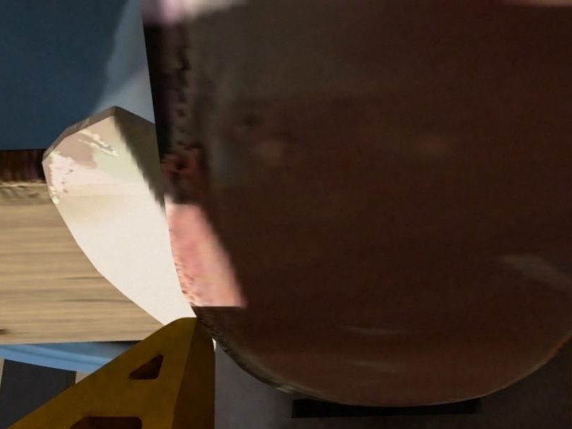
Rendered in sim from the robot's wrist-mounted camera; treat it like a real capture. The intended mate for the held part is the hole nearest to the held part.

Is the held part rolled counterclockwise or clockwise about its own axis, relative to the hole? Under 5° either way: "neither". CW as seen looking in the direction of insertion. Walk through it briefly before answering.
Across its leading end, its midline runs from [358, 401] to [411, 401]
Matched to the hole, that would run from [358, 402] to [411, 400]
So it's rolled about 2° clockwise
Answer: neither

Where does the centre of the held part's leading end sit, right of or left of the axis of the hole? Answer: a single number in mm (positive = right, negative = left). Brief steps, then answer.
Leading end at [385, 401], hole at [386, 406]
Gap along the axis ≈ 2.5 mm
Pushed straight in, it lands at [384, 404]
Its miss has a component of 2.2 px left
Scale that way ≈ 4.01 px/mm
Offset = 2.2 / 4.01 = 0.5 mm
Answer: -0.5

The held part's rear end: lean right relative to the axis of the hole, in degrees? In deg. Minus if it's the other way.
0

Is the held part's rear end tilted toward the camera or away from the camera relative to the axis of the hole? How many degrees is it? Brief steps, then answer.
Leading end at [385, 401]
50 mm back along its center line: [389, 363]
If it were straight, that would be at [393, 327]
The difference has a component of 35.2 px toward the camera
At about 4.87 px/mm, that's 35.2 / 4.87 = 7.2 mm
Its rear end leans asin(7.2 / 50) = 8° that way, so its leading end points away from the camera
Answer: 8° toward

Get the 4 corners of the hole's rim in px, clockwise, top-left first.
[291, 399], [480, 394], [482, 413], [291, 418]
